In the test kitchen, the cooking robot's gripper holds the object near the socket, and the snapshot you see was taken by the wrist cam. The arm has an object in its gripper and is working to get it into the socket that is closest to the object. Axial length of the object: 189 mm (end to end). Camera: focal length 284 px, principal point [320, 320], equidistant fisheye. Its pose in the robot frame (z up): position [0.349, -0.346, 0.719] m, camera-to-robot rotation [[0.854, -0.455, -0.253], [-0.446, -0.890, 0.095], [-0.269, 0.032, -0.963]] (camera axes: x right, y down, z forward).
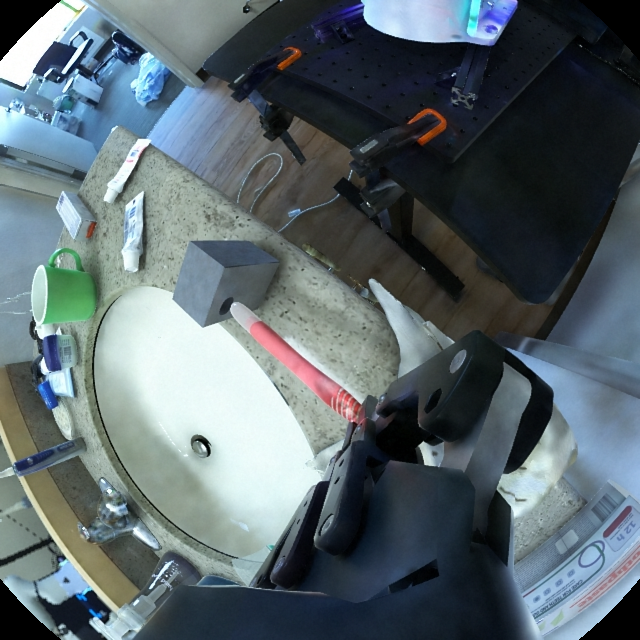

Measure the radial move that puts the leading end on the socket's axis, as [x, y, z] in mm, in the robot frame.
[-2.6, -1.4, 1.1]
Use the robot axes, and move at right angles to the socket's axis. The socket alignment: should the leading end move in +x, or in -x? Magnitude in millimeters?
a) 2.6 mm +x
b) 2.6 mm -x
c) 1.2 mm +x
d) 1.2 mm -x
b
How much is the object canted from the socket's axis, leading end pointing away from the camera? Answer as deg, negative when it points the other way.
+15.0
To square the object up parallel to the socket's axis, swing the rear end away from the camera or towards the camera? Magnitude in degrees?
15.0° away
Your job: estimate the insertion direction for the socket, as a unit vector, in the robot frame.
[-0.47, 0.88, 0.00]
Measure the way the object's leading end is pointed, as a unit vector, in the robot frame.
[-0.49, 0.83, -0.26]
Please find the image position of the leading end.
[233, 306]
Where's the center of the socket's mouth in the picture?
[226, 306]
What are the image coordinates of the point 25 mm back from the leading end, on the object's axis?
[254, 325]
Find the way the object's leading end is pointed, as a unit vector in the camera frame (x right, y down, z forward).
[-0.72, -0.53, 0.45]
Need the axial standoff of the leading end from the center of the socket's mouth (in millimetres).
4.2
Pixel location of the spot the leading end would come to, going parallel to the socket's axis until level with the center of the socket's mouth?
[229, 302]
